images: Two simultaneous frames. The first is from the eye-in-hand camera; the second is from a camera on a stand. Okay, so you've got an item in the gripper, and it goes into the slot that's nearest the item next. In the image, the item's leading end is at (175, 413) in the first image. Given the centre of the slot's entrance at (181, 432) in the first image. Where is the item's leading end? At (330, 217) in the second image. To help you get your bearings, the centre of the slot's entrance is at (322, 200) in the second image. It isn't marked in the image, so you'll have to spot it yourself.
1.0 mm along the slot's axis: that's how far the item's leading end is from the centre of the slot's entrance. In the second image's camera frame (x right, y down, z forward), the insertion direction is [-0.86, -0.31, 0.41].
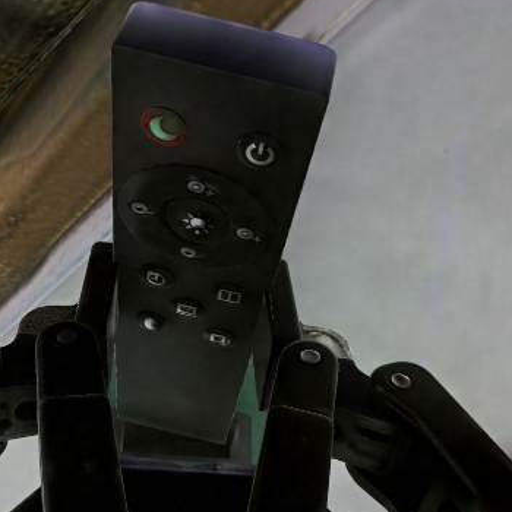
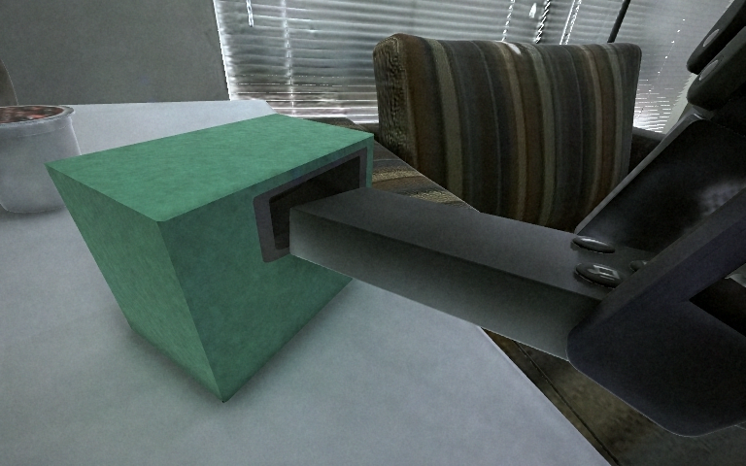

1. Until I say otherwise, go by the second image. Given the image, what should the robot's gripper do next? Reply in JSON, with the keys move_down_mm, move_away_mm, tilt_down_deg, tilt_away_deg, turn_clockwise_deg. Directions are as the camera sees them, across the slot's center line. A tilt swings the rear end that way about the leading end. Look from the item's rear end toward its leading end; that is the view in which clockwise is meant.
{"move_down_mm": -4.3, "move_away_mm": -5.7, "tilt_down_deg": 3, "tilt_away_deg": 1, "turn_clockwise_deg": -11}

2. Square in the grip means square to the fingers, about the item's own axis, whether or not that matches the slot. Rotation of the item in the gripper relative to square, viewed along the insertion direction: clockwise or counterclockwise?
Clockwise

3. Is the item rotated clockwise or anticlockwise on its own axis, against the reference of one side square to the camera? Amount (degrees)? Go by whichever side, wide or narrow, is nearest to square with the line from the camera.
23° anticlockwise
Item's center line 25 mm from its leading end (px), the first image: (180, 380)
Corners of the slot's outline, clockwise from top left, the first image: (124, 406), (238, 414), (239, 459), (119, 452)
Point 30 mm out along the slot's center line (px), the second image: (412, 230)
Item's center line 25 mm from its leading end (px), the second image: (401, 239)
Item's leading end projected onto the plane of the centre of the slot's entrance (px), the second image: (328, 217)
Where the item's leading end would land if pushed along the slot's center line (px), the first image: (175, 414)
